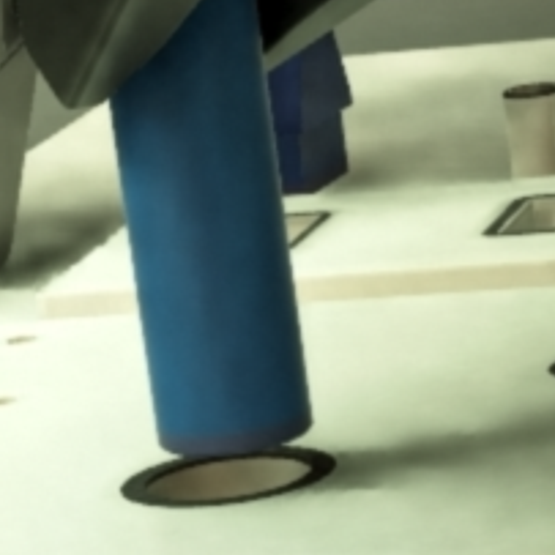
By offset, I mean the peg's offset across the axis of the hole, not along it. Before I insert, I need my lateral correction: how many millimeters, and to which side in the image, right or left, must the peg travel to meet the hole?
1.4 mm, left

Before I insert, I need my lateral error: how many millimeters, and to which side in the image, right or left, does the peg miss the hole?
1.4 mm, right

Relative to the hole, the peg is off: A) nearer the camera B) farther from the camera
A

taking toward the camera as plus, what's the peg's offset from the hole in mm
+3.9 mm

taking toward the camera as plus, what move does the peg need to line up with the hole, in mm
-3.9 mm
